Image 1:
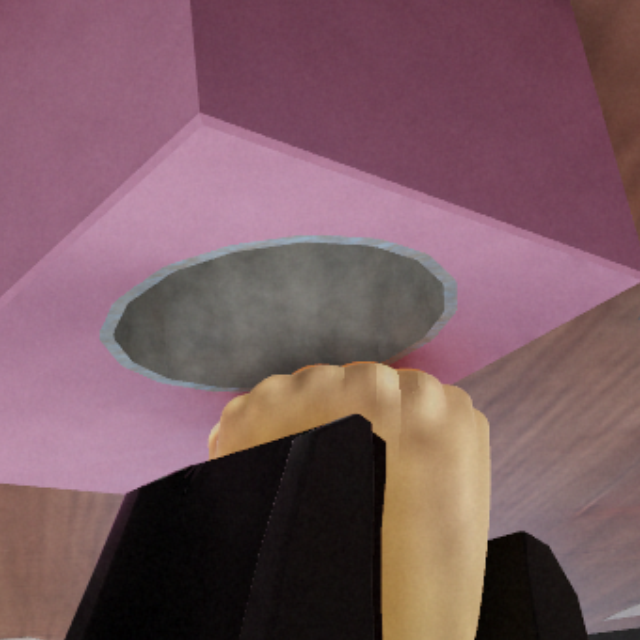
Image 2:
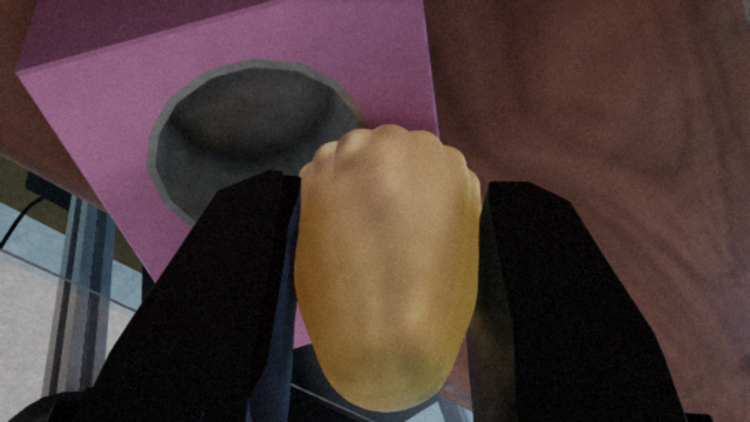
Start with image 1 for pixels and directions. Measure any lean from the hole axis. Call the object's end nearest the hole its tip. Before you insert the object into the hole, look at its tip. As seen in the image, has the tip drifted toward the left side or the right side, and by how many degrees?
The right side, 6 degrees
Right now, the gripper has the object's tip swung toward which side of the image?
Right
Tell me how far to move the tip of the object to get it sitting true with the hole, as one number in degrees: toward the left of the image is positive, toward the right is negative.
6°
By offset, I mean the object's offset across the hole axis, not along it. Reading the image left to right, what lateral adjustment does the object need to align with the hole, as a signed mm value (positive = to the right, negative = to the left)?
-5.4 mm
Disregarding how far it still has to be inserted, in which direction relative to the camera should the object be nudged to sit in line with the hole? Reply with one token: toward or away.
toward
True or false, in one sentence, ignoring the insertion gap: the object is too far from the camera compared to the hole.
True, it is too far from the camera.
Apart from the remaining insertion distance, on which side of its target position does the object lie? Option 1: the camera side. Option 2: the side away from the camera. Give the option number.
2
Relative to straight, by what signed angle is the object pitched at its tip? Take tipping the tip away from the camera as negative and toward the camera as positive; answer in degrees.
-14°
